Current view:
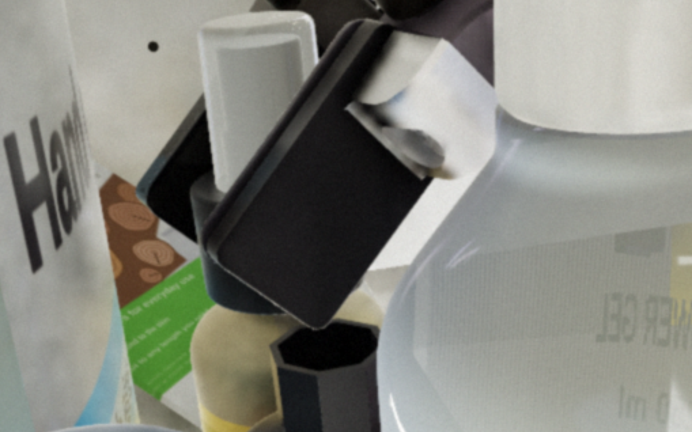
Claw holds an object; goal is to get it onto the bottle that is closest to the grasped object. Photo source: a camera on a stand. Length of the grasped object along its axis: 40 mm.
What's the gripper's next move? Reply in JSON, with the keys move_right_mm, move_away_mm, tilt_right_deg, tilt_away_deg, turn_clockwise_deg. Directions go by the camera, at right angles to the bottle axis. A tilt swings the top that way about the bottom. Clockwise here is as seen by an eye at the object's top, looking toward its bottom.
{"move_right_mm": 5.7, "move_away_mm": 3.6, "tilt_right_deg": 0, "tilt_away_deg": 1, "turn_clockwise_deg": 0}

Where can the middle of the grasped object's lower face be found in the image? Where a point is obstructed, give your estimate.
[286, 280]

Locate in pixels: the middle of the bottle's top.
[328, 345]

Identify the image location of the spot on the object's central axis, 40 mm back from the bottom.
[254, 20]

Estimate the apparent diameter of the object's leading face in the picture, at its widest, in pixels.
161 px

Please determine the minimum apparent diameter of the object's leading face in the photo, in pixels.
65 px

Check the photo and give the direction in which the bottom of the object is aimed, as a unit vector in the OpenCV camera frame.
[0.10, 0.89, 0.44]

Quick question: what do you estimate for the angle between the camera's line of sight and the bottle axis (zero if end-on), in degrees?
63°

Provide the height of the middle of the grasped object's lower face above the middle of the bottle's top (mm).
14.2 mm

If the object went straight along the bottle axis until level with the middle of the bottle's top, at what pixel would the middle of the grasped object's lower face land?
[295, 358]

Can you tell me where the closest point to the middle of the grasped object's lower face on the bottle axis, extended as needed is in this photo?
[320, 268]

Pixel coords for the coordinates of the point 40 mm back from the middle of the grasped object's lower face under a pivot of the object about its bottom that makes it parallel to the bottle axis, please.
[255, 20]

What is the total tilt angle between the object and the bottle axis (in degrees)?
1°
